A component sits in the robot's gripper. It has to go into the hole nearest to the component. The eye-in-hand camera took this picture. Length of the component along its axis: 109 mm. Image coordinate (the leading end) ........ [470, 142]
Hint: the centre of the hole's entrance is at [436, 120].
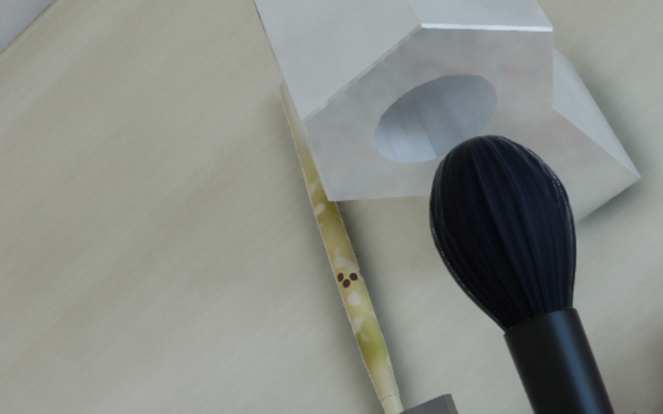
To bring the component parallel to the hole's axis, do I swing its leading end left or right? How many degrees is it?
5 deg left
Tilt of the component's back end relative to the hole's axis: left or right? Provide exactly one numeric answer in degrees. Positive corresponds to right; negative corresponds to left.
-5
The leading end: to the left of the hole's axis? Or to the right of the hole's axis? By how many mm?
4.1 mm right
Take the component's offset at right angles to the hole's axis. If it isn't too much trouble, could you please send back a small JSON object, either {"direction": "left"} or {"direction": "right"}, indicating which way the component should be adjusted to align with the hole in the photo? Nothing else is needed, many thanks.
{"direction": "left"}
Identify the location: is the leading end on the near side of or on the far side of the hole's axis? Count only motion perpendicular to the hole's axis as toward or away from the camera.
Near side
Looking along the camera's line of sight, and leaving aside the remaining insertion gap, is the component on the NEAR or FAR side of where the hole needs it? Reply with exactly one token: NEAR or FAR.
NEAR
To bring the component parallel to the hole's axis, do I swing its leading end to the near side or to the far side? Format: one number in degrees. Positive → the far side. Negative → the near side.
11
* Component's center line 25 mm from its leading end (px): [514, 257]
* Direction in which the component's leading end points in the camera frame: [-0.31, -0.86, 0.40]
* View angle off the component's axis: 69 deg
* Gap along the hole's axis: 12.0 mm
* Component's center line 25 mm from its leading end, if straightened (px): [522, 244]
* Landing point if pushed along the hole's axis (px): [448, 98]
